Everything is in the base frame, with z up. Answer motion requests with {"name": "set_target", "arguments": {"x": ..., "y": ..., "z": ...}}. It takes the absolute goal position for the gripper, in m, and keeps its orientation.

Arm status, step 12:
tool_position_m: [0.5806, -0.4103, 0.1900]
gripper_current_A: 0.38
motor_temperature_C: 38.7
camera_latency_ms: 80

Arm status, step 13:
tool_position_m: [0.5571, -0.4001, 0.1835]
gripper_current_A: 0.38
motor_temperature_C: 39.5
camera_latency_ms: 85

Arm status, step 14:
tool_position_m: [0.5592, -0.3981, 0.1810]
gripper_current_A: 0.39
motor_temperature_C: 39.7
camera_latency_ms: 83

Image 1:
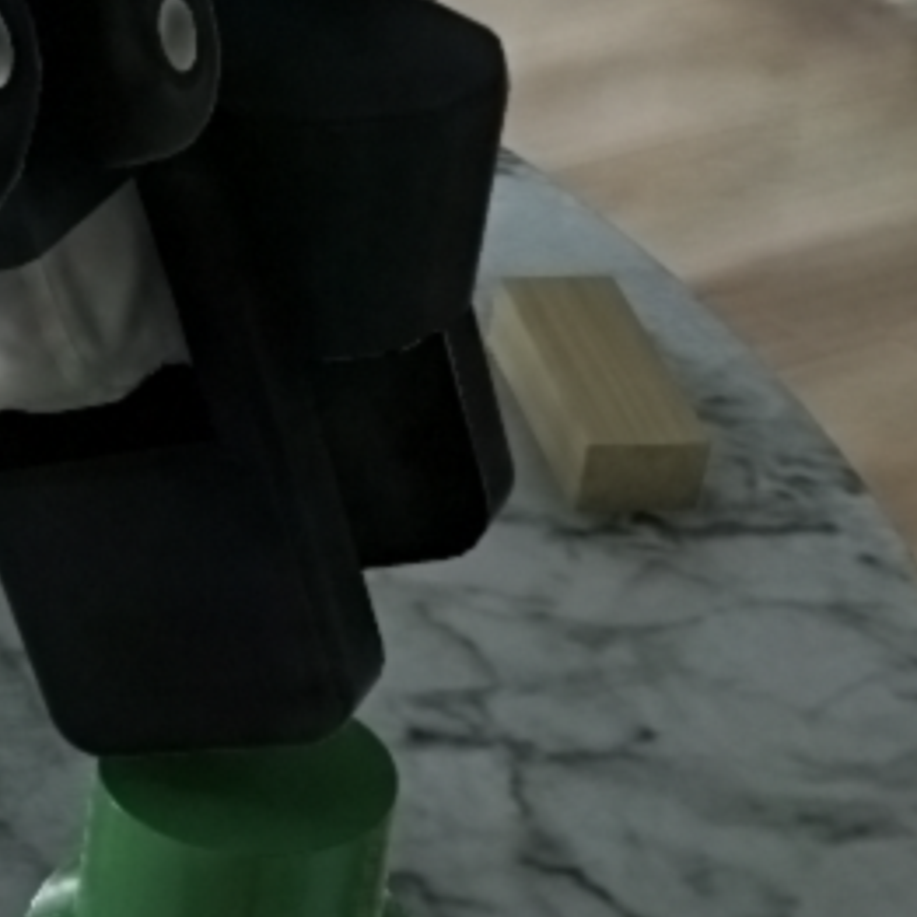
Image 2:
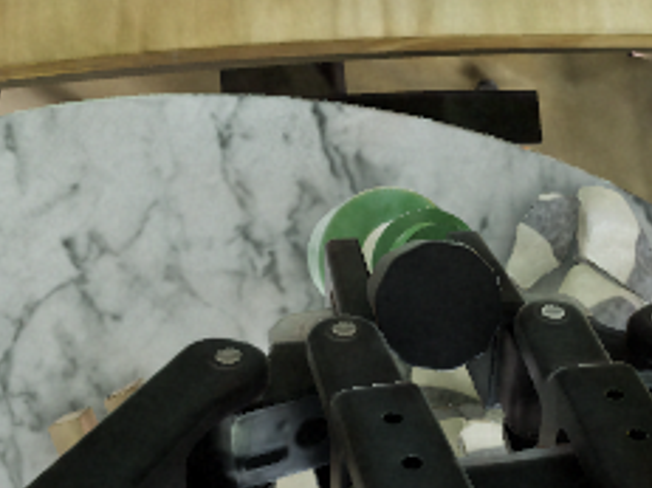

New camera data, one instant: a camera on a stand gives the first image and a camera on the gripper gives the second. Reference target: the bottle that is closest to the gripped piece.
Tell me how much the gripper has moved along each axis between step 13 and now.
[0.0021, 0.0020, -0.0025]

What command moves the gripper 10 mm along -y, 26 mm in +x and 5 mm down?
{"name": "set_target", "arguments": {"x": 0.5852, "y": -0.4081, "z": 0.1760}}
